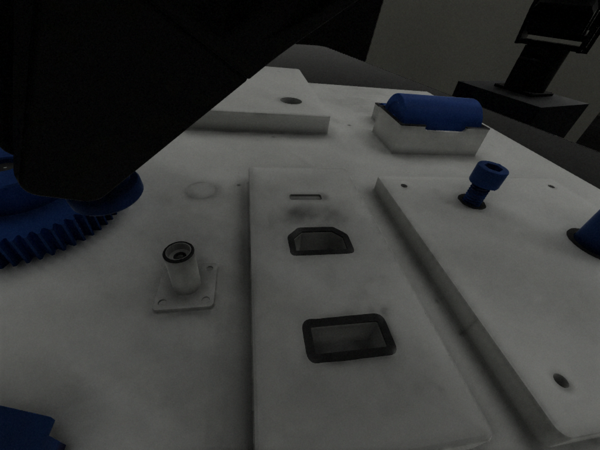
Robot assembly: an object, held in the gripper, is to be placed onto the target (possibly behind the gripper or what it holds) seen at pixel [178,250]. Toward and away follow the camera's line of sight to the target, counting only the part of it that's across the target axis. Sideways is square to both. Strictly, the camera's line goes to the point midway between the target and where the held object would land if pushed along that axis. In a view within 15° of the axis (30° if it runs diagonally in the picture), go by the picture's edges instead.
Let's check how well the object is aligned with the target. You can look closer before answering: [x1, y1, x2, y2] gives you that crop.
[40, 90, 250, 300]
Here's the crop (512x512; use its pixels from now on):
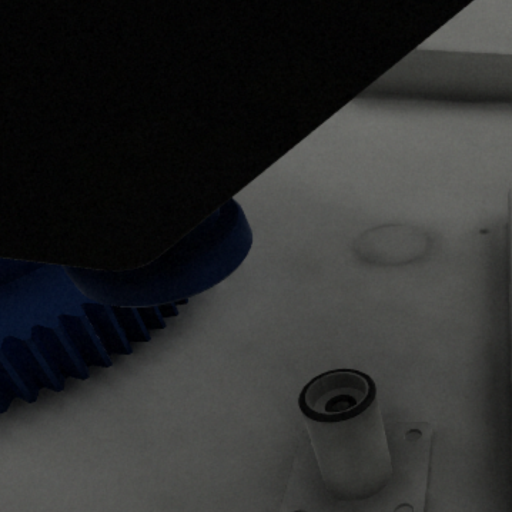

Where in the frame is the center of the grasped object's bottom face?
(169, 257)

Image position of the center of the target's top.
(337, 392)

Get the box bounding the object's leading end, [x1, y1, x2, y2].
[77, 211, 254, 311]

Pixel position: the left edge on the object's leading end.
(76, 283)

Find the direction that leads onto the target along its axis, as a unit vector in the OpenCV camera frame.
[-0.10, 0.76, 0.64]

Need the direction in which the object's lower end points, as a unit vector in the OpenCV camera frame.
[-0.04, 0.71, 0.71]

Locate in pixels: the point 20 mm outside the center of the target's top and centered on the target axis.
(298, 247)

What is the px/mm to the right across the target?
9.4

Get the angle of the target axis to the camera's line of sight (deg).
46°

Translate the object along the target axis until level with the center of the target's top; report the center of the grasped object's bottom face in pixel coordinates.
(233, 408)

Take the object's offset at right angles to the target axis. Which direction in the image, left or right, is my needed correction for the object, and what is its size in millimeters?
Right, 10 mm

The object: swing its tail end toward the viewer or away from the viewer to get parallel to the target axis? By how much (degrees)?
Away, 2°

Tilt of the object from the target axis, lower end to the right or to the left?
Right

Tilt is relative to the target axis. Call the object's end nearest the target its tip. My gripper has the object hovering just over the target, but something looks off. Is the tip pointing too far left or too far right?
Too far right.

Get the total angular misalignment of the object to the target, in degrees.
6°
